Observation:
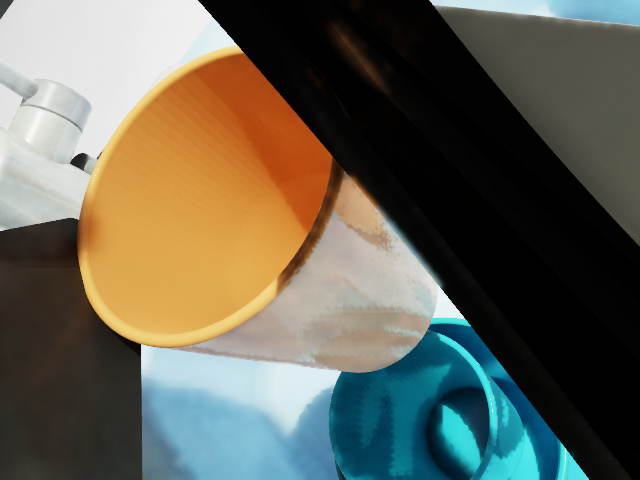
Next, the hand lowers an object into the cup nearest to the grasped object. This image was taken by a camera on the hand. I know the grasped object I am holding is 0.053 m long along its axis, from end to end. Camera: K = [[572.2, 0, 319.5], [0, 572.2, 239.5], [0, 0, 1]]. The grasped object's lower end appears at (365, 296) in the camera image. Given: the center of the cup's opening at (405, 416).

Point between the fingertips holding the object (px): (194, 155)
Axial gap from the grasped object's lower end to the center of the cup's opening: 28.9 mm
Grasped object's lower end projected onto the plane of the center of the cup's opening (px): (418, 329)
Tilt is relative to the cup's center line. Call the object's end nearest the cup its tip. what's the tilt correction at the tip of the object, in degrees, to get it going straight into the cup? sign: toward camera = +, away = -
+2°
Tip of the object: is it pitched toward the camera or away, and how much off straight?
Away, 2°
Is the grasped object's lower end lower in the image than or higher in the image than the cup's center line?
Higher
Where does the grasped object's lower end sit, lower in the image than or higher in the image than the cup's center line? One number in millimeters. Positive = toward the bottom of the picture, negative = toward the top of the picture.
-19.4
